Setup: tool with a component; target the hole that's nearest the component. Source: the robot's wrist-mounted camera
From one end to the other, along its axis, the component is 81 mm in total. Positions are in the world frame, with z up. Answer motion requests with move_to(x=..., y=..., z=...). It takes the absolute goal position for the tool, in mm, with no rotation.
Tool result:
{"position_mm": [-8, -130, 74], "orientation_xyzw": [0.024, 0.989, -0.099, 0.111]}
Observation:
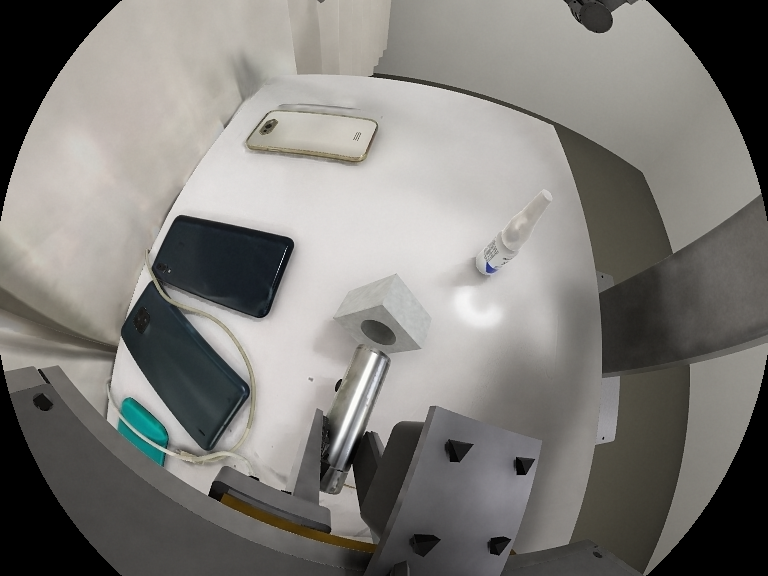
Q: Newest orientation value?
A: [0.024, 0.989, -0.099, 0.111]
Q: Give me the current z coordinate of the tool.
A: 74
